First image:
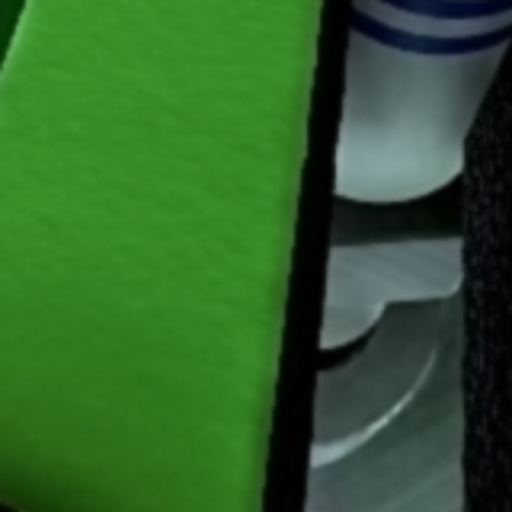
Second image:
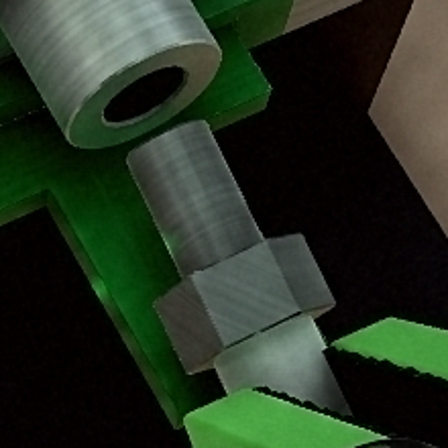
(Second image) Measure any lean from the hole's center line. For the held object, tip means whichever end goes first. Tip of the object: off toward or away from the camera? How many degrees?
Toward, 9°
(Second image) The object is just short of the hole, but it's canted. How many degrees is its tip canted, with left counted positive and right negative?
-5°
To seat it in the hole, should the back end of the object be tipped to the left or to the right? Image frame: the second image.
right
